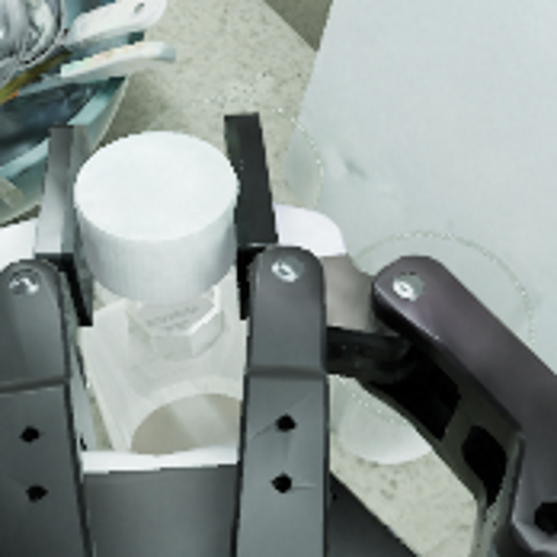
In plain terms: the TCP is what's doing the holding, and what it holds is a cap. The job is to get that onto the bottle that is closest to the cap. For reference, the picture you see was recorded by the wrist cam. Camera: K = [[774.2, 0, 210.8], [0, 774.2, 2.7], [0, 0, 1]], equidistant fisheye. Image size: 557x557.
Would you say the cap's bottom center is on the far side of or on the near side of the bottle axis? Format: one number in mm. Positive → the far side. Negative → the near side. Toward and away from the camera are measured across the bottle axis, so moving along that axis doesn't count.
-10.8
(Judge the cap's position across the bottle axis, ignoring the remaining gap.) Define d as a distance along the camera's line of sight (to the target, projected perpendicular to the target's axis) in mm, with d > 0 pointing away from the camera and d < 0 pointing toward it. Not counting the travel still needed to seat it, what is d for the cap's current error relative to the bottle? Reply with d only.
-10.8
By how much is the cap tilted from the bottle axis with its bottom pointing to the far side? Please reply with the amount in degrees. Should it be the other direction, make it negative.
-12
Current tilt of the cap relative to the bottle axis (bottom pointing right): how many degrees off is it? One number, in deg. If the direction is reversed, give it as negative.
-2
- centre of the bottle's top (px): (172, 293)
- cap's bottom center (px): (161, 244)
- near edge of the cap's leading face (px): (171, 303)
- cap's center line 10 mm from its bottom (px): (157, 208)
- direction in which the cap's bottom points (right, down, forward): [0.03, 0.87, 0.50]
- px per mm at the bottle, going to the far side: 3.5
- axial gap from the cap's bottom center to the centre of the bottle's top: 42.9 mm
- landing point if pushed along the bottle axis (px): (175, 332)
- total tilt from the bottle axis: 12°
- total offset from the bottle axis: 10.8 mm
